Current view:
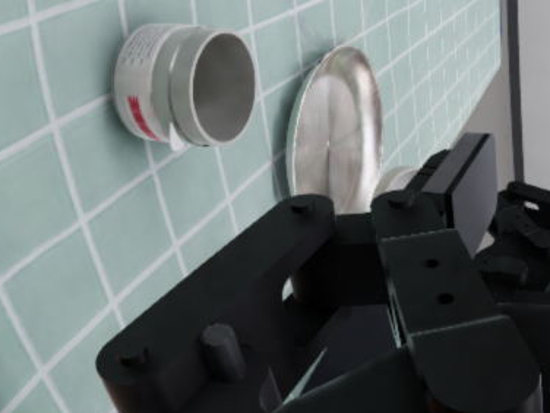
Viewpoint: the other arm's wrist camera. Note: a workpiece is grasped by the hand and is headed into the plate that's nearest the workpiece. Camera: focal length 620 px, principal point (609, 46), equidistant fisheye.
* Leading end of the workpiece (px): (401, 204)
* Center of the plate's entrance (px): (344, 149)
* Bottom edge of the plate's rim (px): (337, 250)
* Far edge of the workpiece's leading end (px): (430, 208)
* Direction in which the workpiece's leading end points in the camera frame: [-0.86, -0.01, 0.51]
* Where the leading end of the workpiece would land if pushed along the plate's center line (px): (343, 198)

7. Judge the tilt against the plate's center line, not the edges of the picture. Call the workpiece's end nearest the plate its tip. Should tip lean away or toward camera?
toward

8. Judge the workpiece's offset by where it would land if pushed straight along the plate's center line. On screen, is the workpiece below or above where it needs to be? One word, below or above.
below

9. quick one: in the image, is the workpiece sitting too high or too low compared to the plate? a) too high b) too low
b

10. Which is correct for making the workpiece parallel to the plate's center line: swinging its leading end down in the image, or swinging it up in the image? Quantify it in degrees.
5.7° down

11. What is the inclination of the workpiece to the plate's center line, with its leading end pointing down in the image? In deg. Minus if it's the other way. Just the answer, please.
-5.7
